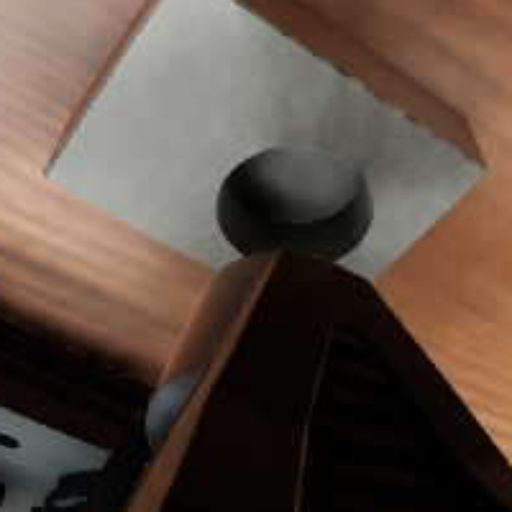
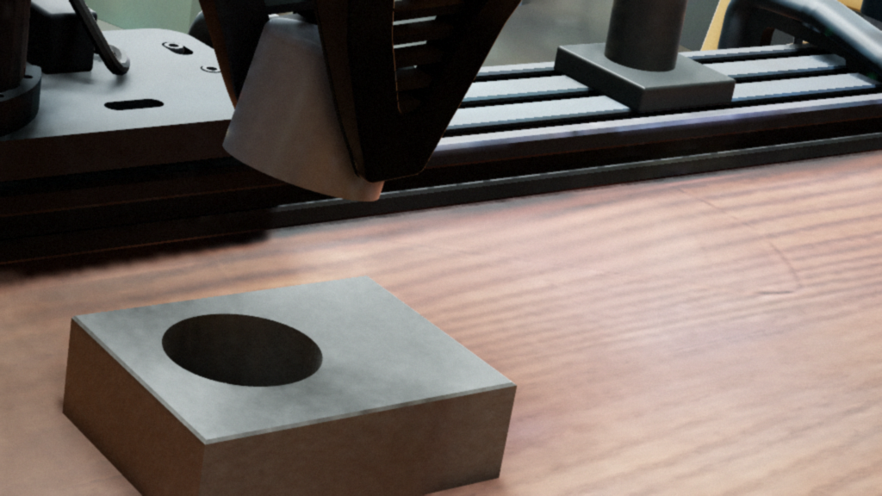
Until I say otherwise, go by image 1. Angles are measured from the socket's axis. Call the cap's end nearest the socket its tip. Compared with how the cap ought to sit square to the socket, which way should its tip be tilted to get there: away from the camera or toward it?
Toward it
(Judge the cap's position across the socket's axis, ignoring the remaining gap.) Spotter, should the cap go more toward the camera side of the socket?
No
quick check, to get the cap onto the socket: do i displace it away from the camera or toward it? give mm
away from the camera, 7 mm
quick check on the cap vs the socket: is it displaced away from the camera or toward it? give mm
toward the camera, 7 mm
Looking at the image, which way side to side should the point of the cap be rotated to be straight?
Left
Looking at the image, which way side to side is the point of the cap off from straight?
Right
